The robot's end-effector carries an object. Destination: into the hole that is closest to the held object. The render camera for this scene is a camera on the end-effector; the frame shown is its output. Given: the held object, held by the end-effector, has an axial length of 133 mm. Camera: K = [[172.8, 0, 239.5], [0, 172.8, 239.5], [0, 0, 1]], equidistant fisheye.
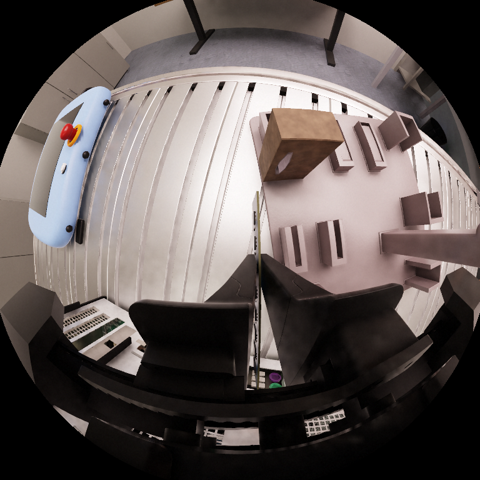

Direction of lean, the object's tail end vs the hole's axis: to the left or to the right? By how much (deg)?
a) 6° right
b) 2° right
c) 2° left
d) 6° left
d

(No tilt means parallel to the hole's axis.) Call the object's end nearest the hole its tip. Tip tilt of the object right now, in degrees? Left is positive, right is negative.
-6°

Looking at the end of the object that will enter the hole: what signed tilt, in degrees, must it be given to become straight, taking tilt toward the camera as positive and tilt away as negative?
4°

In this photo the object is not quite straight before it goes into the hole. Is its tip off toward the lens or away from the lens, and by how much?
Away from the lens, 4°

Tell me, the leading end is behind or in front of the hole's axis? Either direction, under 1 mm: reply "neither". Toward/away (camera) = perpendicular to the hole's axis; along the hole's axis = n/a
in front

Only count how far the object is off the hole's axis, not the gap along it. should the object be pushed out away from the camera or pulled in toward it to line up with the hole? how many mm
pushed out away from the camera, 8.8 mm
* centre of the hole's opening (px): (282, 164)
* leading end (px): (254, 197)
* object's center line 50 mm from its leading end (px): (256, 276)
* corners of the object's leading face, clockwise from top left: (256, 190), (258, 190), (253, 203), (252, 203)
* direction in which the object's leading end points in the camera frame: [-0.02, -1.00, 0.03]
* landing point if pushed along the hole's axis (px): (249, 165)
